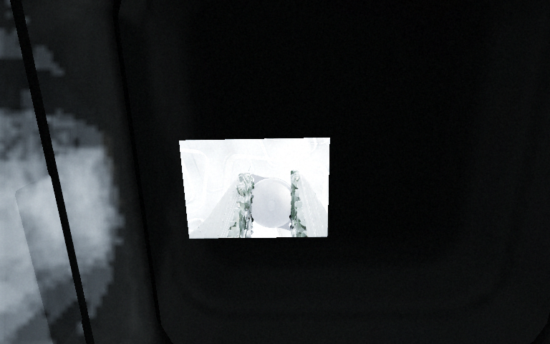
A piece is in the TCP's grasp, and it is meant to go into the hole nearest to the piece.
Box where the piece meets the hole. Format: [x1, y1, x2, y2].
[200, 120, 380, 300]
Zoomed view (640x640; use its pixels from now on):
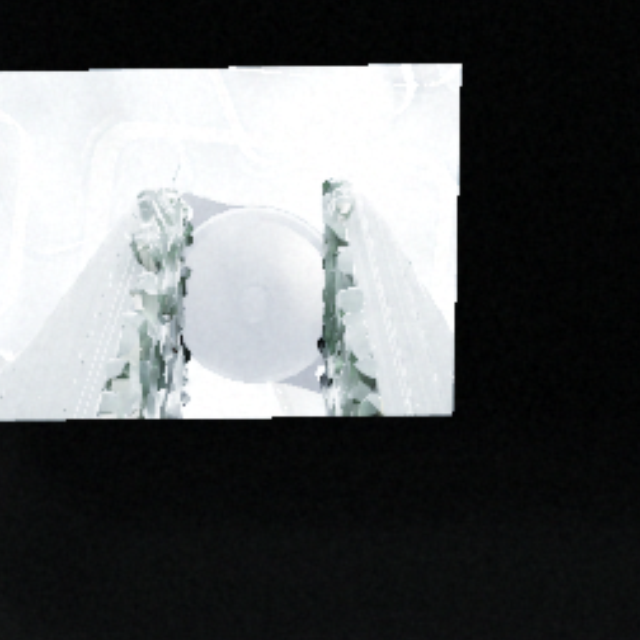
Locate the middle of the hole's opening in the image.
(262, 248)
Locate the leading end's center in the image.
(254, 289)
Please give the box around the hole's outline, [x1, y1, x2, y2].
[67, 113, 461, 387]
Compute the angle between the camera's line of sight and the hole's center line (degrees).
4.5
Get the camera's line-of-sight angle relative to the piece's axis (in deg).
10.0
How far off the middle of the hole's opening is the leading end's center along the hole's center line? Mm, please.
Hard to tell when looking along the axis: about 0 to 12 mm. A side view would help.
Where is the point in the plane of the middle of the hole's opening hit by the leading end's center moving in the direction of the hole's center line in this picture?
(259, 288)
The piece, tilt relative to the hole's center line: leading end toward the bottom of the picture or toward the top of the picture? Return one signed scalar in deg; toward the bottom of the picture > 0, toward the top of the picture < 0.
-8.0
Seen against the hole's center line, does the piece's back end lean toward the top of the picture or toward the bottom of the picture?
Down
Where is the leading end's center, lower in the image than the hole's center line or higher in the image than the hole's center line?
Lower
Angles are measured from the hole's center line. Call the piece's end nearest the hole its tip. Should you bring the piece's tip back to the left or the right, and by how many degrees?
The right, 4.2°
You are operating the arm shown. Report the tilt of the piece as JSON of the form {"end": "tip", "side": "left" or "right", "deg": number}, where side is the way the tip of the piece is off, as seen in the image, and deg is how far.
{"end": "tip", "side": "left", "deg": 4.2}
